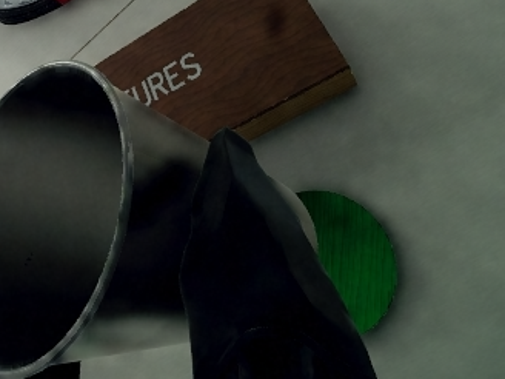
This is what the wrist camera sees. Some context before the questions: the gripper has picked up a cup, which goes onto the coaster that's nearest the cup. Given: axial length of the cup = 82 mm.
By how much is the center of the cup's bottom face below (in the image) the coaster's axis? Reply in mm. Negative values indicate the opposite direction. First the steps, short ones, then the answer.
Leading end at (250, 249), coaster at (317, 262)
Gap along the axis ≈ 175.7 mm
Pushed straight on, it lands at (346, 269)
Its miss has a component of 7.4 px down in the image
Scale that way ≈ 1.81 px/mm
Offset = 7.4 / 1.81 = 4.1 mm
So: 4.1
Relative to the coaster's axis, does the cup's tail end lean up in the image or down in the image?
Up
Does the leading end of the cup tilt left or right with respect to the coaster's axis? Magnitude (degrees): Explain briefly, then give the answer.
Leading end at (250, 249)
50 mm back along its center line: (134, 226)
If it were straight, that would be at (179, 235)
The difference has a component of 48.5 px left
At about 3.83 px/mm, that's 48.5 / 3.83 = 12.7 mm
Its tail end leans asin(12.7 / 50) = 15° that way, so its leading end points right
So: Right, 15°
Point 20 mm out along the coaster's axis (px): (309, 261)
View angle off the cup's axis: 33°
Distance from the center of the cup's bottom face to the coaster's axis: 16.7 mm
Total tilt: 15°
